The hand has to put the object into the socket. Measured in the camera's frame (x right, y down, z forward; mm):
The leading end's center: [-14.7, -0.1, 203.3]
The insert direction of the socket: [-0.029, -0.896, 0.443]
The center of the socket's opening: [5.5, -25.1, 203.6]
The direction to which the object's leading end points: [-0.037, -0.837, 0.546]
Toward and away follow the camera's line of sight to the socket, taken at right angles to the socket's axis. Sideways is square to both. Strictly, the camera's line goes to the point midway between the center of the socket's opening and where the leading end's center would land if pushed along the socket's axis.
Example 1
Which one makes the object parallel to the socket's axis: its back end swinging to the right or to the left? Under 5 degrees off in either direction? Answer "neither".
neither

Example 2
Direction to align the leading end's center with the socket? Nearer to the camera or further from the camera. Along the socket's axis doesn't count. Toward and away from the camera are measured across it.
nearer

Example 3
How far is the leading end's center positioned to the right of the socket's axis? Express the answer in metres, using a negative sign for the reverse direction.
-0.0208

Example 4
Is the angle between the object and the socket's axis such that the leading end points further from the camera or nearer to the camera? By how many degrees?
further, 7 degrees
